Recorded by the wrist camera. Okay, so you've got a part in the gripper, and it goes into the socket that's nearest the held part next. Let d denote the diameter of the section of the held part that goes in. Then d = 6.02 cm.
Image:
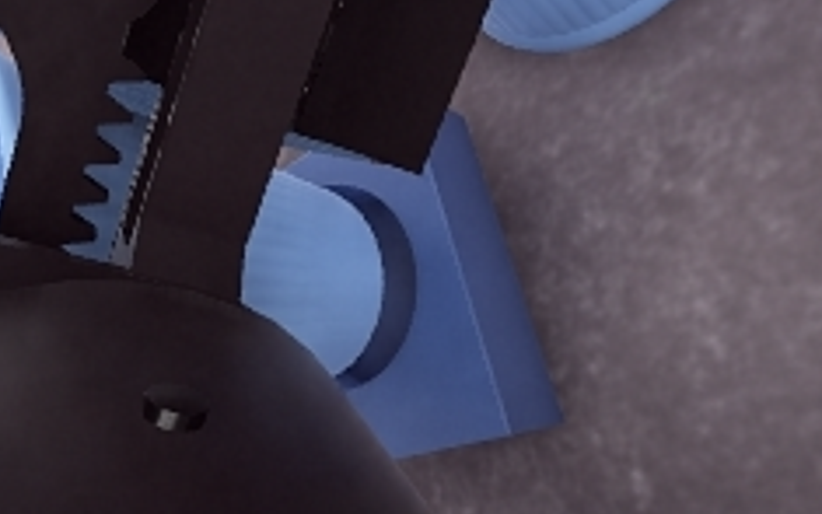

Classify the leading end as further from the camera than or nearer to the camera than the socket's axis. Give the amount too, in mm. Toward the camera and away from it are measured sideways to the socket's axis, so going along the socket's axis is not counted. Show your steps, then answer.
Leading end at (305, 285), socket at (328, 287)
Gap along the axis ≈ 15.8 mm
Pushed straight in, it lands at (341, 288)
Its miss has a component of 12.6 px nearer to the camera
Scale that way ≈ 2.56 px/mm
Offset = 12.6 / 2.56 = 4.9 mm
Answer: Nearer, 4.9 mm
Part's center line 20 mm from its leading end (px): (255, 281)
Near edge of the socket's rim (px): (416, 294)
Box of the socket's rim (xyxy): [257, 184, 416, 391]
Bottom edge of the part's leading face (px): (298, 381)
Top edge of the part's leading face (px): (312, 190)
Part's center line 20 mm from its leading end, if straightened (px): (254, 281)
